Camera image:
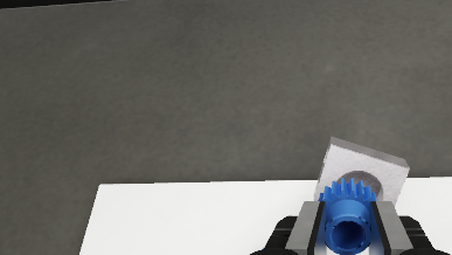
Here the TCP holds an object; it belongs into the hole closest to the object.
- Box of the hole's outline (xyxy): [331, 170, 383, 218]

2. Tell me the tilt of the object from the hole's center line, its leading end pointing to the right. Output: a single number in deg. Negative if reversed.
1
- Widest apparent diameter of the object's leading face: 61 px
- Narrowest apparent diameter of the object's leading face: 54 px

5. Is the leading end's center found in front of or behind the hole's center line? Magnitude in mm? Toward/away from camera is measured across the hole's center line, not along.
In front, 8 mm

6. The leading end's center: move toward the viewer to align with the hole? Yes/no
No

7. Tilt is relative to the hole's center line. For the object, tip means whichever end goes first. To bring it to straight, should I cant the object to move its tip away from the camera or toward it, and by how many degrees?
Tip away from the camera, 4°
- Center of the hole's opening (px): (357, 195)
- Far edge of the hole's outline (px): (359, 218)
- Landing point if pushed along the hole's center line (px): (346, 180)

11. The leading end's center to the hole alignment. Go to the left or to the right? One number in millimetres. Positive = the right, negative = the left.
4
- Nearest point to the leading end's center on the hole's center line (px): (361, 223)
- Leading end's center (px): (347, 205)
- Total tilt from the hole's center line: 4°
